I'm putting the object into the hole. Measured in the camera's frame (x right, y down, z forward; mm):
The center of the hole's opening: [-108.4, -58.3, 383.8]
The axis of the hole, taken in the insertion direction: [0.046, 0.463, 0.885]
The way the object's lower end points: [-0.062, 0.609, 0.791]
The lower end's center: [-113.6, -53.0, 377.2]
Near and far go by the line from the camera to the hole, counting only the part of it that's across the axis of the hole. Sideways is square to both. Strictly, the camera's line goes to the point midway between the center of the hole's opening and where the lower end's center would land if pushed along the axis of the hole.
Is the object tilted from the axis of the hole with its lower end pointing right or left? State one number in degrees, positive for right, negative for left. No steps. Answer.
-10
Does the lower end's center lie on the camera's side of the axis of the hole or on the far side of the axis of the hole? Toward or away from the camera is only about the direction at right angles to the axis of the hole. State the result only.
Camera's side
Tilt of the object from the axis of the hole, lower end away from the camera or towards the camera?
Towards
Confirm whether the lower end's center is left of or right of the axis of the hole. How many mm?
8.1 mm left
